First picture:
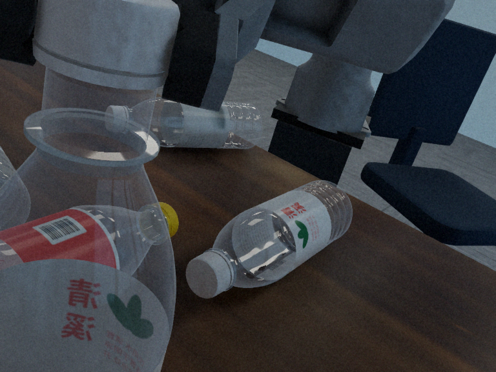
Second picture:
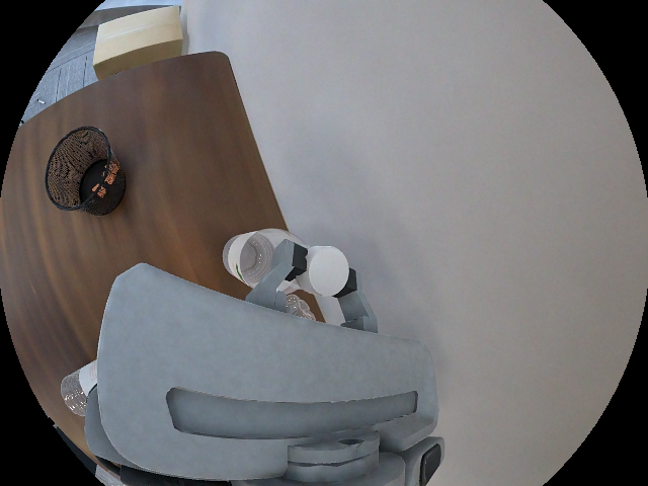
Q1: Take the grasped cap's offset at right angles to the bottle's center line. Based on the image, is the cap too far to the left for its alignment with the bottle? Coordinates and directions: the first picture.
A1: Yes
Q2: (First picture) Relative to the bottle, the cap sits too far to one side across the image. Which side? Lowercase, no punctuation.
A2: left
